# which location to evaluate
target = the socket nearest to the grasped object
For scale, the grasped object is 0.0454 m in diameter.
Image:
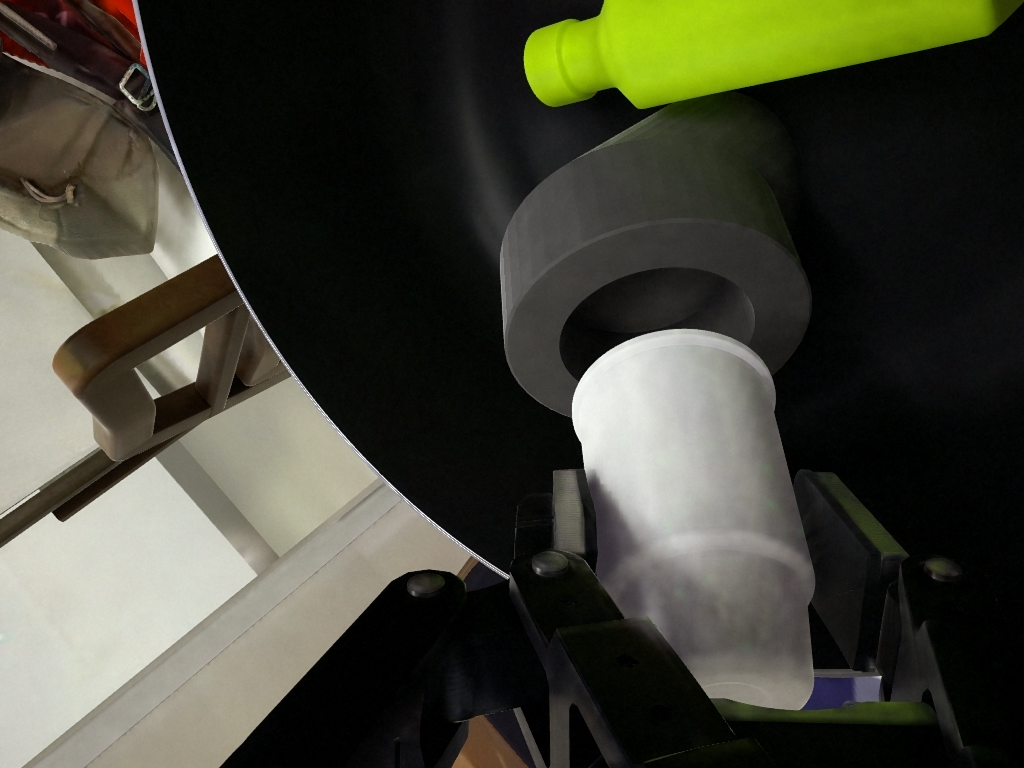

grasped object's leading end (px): (671, 405)
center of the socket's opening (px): (656, 339)
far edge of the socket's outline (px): (668, 395)
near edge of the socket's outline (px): (641, 271)
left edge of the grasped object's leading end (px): (574, 423)
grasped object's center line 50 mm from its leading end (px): (706, 596)
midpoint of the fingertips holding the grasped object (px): (683, 507)
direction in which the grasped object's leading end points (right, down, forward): [0.02, -0.68, 0.74]
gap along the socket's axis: 29.1 mm

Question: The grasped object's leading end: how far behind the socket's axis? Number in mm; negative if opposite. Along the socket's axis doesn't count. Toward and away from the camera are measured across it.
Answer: -10.1

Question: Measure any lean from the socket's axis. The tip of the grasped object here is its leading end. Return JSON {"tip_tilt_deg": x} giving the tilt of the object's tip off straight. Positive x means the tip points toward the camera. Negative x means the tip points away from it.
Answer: {"tip_tilt_deg": -10}

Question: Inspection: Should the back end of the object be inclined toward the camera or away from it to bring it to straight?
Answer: The back end should be inclined 10° away from the camera.

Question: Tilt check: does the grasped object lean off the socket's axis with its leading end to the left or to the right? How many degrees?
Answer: right, 1°
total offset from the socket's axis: 10.1 mm
